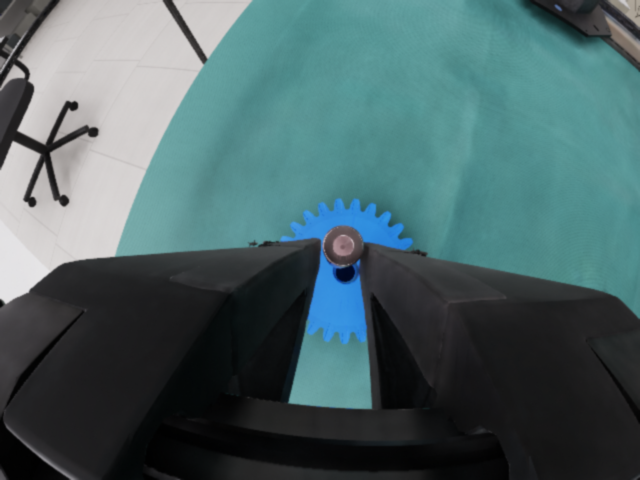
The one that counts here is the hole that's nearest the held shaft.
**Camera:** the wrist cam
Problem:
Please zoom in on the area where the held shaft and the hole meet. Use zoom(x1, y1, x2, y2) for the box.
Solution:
zoom(300, 220, 400, 320)
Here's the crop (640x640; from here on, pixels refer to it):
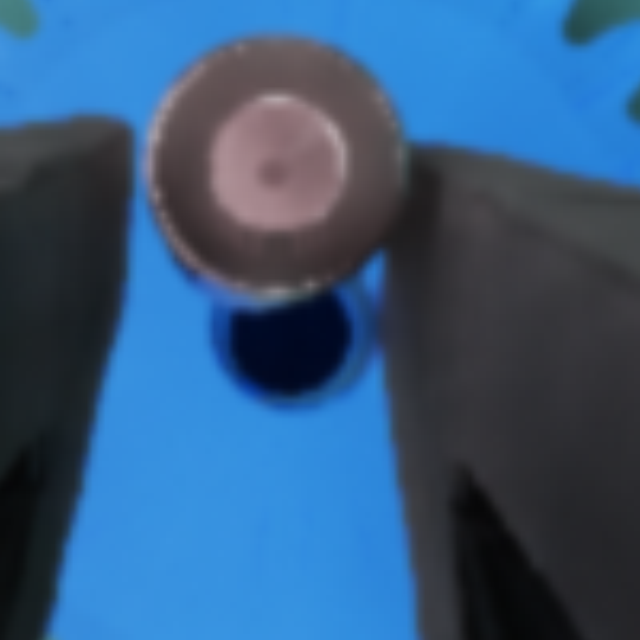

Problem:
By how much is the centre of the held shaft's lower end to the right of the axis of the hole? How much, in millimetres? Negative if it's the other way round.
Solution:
-3.7

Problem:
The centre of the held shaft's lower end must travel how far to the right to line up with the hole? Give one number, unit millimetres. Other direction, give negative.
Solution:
3.7

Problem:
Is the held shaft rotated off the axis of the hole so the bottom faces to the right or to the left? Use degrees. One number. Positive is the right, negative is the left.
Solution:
-2

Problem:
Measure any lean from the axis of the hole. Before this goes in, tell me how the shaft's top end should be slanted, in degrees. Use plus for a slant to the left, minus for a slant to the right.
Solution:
+2°

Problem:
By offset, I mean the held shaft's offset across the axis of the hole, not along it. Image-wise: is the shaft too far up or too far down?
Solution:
Too far up

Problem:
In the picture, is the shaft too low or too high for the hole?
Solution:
It's too high in the picture.
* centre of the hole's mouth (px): [297, 324]
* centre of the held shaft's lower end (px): [251, 225]
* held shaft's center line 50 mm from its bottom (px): [277, 164]
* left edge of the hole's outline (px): [216, 324]
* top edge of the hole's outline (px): [296, 243]
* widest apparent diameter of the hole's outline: 160 px
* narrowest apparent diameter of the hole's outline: 158 px
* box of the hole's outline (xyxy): [217, 245, 376, 403]
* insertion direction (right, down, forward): [0.07, 0.13, 0.99]
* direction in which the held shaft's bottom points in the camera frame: [0.04, 0.10, 0.99]
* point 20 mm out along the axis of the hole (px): [301, 317]

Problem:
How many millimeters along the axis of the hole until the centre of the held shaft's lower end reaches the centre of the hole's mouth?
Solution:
Unclear from nearly end-on: roughly 18 to 35 mm. A look from the side would help.
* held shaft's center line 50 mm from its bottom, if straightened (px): [244, 138]
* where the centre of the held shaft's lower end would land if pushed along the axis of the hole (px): [253, 249]
